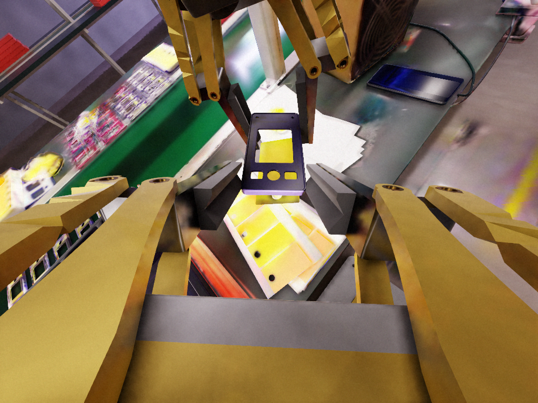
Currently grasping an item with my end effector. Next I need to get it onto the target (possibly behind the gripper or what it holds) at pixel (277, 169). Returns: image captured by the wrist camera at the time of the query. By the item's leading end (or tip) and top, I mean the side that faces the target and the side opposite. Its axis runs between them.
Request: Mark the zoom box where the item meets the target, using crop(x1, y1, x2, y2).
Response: crop(210, 90, 370, 250)
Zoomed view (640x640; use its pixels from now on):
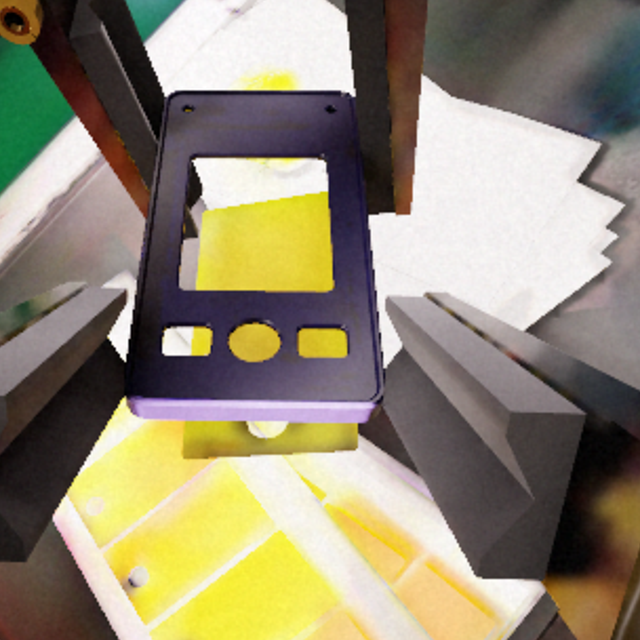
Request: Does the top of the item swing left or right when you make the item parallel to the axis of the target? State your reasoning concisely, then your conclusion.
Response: Leading end at (256, 241)
10 mm back along its center line: (257, 207)
If it were straight, that would be at (246, 212)
The difference has a component of 12.4 px right
At about 4.42 px/mm, that's 12.4 / 4.42 = 2.8 mm
Its top leans asin(2.8 / 10) = 16° that way, so its leading end points left
Final answer: left
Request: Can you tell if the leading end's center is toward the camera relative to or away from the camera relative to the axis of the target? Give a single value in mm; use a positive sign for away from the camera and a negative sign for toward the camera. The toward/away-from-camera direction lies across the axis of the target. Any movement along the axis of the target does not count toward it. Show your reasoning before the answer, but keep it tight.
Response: Leading end at (256, 241), target at (271, 316)
Gap along the axis ≈ 21.5 mm
Pushed straight on, it lands at (275, 292)
Its miss has a component of 20.6 px away from the camera
Scale that way ≈ 3.03 px/mm
Offset = 20.6 / 3.03 = 6.8 mm
Final answer: 6.8
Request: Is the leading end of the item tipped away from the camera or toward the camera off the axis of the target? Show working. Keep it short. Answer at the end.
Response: Leading end at (256, 241)
10 mm back along its center line: (257, 207)
If it were straight, that would be at (246, 212)
The difference has a component of 1.7 px away from the camera
At about 3.3 px/mm, that's 1.7 / 3.3 = 0.5 mm
Its top leans asin(0.5 / 10) = 3° that way, so its leading end points toward the camera
Final answer: toward
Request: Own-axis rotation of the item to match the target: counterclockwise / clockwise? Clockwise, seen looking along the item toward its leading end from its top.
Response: clockwise
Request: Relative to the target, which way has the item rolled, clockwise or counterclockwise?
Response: counterclockwise
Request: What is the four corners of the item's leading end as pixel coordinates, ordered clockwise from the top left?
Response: (166, 109), (352, 111), (383, 426), (123, 420)
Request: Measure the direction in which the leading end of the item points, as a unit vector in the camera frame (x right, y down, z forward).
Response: [0.01, 0.49, 0.87]
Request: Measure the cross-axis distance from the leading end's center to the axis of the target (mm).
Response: 7.6 mm
